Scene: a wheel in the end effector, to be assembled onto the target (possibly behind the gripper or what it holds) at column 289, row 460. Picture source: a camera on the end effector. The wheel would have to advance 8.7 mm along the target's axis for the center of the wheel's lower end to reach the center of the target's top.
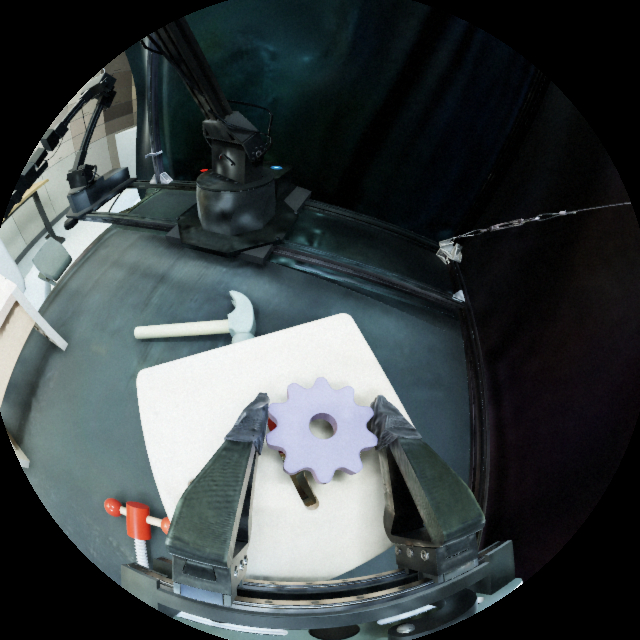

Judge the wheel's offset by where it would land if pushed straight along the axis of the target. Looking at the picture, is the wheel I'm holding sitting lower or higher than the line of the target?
higher
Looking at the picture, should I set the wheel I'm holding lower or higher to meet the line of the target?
lower
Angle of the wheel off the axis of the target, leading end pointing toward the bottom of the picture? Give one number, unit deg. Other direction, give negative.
+10
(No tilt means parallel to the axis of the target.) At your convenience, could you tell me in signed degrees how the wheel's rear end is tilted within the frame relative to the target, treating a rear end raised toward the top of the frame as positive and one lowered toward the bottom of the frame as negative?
+10°
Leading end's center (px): (320, 431)
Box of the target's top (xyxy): [134, 310, 452, 609]
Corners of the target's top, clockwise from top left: (134, 369), (348, 310), (452, 499), (219, 609)
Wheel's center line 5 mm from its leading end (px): (322, 428)
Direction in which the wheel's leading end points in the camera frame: [-0.15, 0.71, 0.69]
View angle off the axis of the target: 3°
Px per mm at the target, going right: 2.0
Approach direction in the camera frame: [-0.18, 0.56, 0.81]
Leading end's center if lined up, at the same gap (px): (290, 460)
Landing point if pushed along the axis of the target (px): (317, 433)
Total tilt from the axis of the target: 11°
